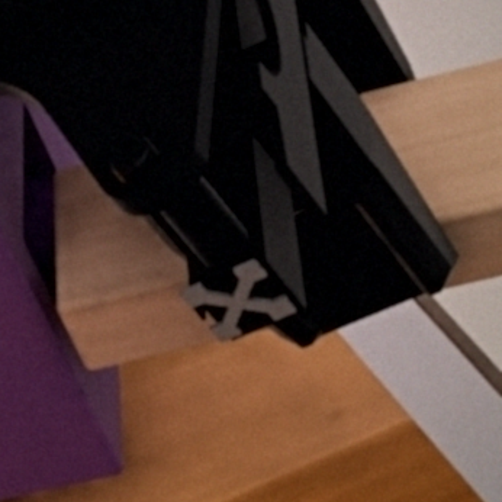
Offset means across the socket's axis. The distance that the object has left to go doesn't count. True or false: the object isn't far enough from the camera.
True
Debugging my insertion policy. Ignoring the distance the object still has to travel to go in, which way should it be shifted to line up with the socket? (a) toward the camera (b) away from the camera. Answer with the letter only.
b
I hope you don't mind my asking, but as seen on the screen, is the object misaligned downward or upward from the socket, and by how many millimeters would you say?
Downward, 11 mm
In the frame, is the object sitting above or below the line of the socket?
Below
